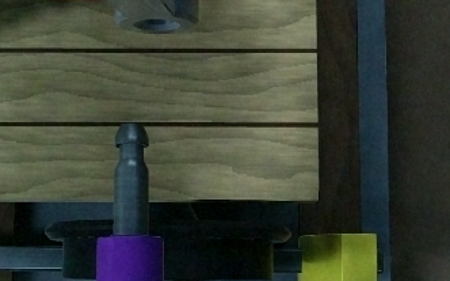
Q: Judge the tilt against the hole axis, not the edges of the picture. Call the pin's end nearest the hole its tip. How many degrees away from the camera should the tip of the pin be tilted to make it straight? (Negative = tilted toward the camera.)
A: -5°
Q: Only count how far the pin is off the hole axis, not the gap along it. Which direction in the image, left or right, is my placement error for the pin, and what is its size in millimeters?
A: Left, 4.1 mm
